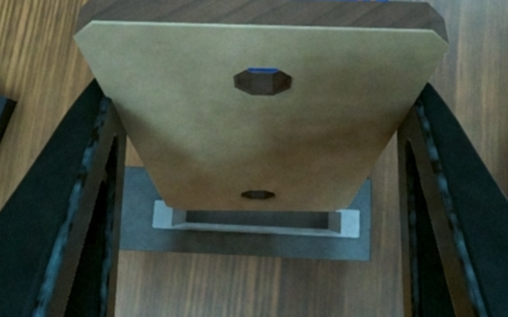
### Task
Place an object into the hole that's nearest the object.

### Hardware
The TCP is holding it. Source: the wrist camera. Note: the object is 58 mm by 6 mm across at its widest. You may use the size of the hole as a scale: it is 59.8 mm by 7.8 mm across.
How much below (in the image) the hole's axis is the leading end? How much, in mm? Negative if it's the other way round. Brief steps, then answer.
Leading end at [257, 202], hole at [257, 218]
Gap along the axis ≈ 13.0 mm
Pushed straight in, it lands at [257, 202]
Its miss has a component of 16.7 px up in the image
Scale that way ≈ 2.89 px/mm
Offset = 16.7 / 2.89 = 5.8 mm
So: -5.8

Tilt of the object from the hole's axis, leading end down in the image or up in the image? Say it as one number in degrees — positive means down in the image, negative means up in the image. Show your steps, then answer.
Leading end at [257, 202]
50 mm back along its center line: [259, 144]
If it were straight, that would be at [256, 201]
The difference has a component of 57.5 px up in the image
At about 4.26 px/mm, that's 57.5 / 4.26 = 13.5 mm
Its rear end leans asin(13.5 / 50) = 16° that way, so its leading end points down in the image
So: +16

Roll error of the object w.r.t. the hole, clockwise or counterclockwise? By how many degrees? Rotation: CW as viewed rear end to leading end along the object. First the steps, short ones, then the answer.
Across its leading end, its midline runs from [176, 201] to [337, 202]
Matched to the hole, that would run from [176, 198] to [337, 206]
So it's rolled about 2° counterclockwise
So: counterclockwise, 2°

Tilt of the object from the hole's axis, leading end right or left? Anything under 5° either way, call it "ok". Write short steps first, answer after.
Leading end at [257, 202]
50 mm back along its center line: [259, 144]
If it were straight, that would be at [256, 201]
The difference has a component of 3.1 px right
At about 4.23 px/mm, that's 3.1 / 4.23 = 0.7 mm
Its rear end leans asin(0.7 / 50) = 1° that way, so its leading end points left
So: ok

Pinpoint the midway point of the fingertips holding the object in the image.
[261, 96]

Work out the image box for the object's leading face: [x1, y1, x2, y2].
[175, 192, 337, 211]

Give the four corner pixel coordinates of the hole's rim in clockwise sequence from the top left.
[173, 203], [341, 211], [341, 234], [171, 226]

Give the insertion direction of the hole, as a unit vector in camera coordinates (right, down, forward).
[-0.04, 0.21, 0.98]

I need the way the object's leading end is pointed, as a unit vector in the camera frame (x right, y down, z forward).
[-0.05, 0.46, 0.88]
